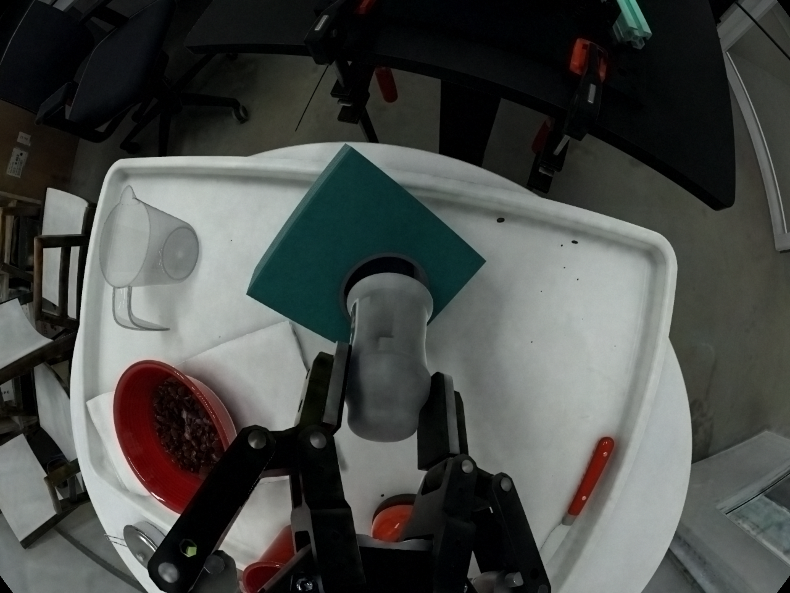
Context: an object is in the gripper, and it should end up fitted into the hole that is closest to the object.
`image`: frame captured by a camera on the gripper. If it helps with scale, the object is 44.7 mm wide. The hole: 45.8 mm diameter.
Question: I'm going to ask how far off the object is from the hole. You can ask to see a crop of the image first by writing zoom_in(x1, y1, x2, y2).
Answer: zoom_in(260, 230, 560, 530)
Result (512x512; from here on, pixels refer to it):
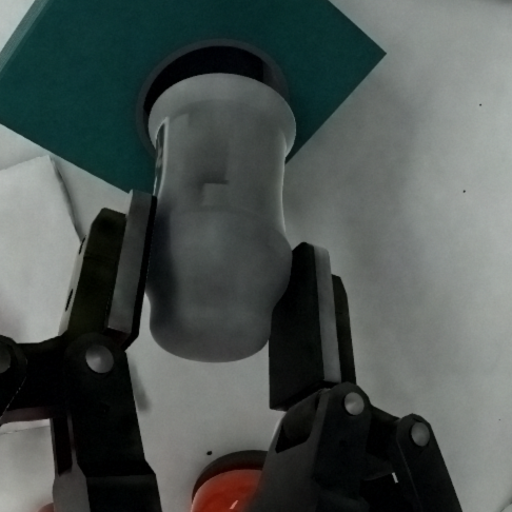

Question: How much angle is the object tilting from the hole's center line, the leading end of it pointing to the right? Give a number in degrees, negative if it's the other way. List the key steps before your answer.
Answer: Leading end at (222, 127)
50 mm back along its center line: (213, 271)
If it were straight, that would be at (267, 234)
The difference has a component of 66.2 px to the left
At about 4.14 px/mm, that's 66.2 / 4.14 = 16.0 mm
Its back end leans asin(16.0 / 50) = 19° that way, so its leading end points to the right
So: 19

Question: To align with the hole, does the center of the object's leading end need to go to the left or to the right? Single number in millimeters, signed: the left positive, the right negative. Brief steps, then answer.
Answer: Leading end at (222, 127), hole at (214, 112)
Gap along the axis ≈ 10.2 mm
Pushed straight in, it lands at (215, 111)
Its miss has a component of 1.1 px to the right
Scale that way ≈ 3.12 px/mm
Offset = 1.1 / 3.12 = 0.4 mm
So: 0.4

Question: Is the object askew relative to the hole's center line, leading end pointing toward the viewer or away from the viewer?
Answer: toward
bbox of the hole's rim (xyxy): [143, 45, 282, 171]
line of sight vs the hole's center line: 31 deg
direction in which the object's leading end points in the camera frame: [0.03, -0.70, 0.72]
